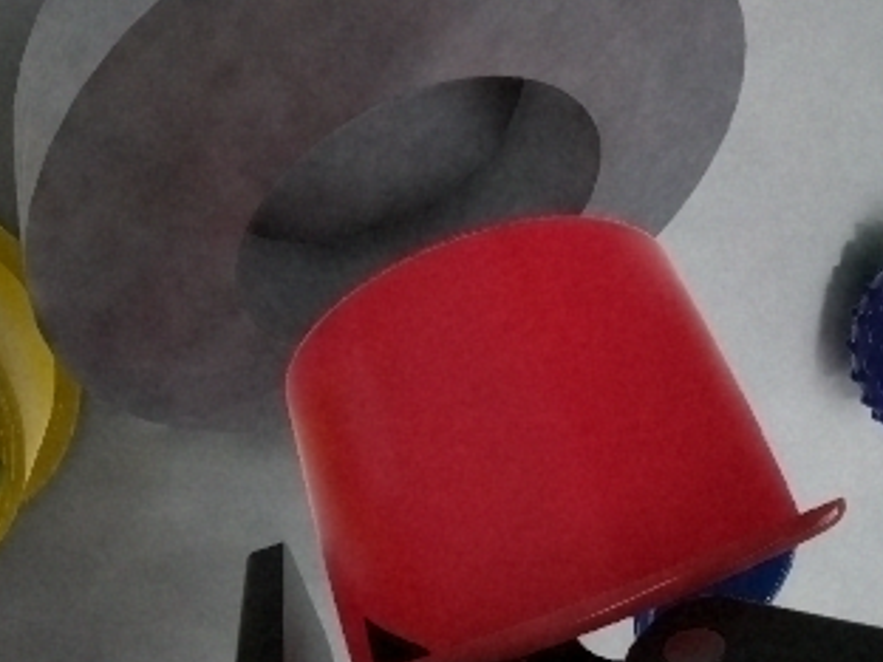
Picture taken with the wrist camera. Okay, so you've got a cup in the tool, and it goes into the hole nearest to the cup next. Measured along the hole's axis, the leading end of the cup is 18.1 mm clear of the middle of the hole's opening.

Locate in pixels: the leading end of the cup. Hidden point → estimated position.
(479, 330)
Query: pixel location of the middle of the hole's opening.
(429, 234)
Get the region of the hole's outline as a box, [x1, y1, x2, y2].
[236, 75, 601, 350]
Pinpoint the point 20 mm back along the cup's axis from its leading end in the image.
(527, 459)
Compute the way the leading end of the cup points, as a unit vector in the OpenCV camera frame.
[-0.31, -0.89, 0.32]
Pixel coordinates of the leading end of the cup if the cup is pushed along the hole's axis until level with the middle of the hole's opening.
(428, 236)
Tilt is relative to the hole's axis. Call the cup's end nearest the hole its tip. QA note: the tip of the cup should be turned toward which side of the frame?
Left
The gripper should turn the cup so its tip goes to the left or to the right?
So the tip goes to the left.
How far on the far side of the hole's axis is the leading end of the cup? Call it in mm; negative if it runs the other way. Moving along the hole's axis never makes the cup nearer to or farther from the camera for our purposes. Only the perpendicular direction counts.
0.5
